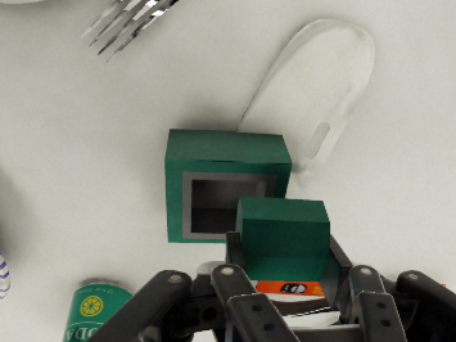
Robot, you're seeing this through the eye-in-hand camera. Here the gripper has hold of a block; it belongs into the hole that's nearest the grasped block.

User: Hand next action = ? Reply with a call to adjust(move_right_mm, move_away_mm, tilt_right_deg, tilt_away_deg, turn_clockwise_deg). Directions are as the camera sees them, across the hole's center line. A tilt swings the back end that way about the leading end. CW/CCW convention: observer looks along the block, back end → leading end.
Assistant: adjust(-25.4, 2.4, 3, 2, 1)

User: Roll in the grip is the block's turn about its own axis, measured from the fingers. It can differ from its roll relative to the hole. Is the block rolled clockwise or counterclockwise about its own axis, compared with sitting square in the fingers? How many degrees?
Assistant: 1 deg clockwise

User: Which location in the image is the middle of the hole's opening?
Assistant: (226, 208)

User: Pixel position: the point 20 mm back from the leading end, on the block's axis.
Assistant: (278, 240)

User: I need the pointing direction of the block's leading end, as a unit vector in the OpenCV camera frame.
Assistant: [-0.02, -0.64, 0.77]

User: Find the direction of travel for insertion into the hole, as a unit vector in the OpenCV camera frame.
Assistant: [-0.07, -0.67, 0.74]

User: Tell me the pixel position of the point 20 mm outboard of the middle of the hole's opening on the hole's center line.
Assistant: (229, 233)

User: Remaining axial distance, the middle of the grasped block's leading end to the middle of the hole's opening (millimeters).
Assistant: 13.5 mm

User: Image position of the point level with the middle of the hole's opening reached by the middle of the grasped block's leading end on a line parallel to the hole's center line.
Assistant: (270, 198)

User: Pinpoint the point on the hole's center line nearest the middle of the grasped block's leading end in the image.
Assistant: (228, 225)
